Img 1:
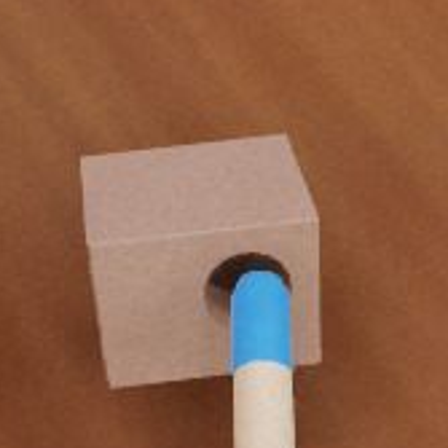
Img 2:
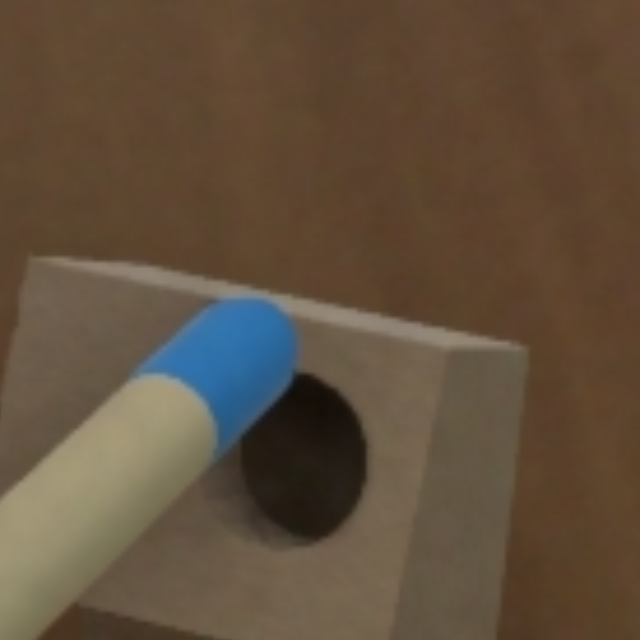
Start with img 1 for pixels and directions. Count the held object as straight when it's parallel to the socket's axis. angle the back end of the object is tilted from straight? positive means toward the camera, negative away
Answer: -25.5°
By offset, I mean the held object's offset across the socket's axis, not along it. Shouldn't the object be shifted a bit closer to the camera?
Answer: No
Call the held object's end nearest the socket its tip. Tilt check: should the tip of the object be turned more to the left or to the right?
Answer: left
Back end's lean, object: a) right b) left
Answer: b
